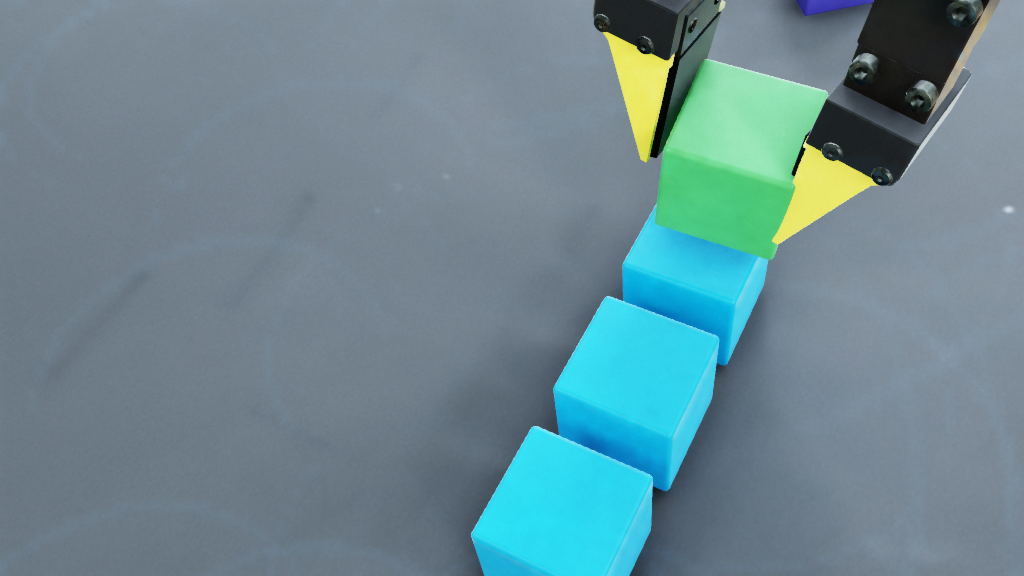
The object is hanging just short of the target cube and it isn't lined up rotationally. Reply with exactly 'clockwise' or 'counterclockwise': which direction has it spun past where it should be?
counterclockwise
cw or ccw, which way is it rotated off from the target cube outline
ccw
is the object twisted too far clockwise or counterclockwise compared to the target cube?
counterclockwise
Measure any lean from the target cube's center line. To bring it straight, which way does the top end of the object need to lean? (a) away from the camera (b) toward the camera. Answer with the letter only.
a
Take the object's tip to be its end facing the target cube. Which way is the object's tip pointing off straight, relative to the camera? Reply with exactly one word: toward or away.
away
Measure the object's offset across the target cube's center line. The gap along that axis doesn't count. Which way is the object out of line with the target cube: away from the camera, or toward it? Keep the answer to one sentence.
It is out of line away from the camera.
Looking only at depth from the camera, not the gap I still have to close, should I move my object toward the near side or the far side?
Toward the near side.
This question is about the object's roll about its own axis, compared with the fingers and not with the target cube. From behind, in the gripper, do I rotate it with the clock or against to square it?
with
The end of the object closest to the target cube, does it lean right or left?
It leans left.
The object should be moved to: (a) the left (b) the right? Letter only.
a
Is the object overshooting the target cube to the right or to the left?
right
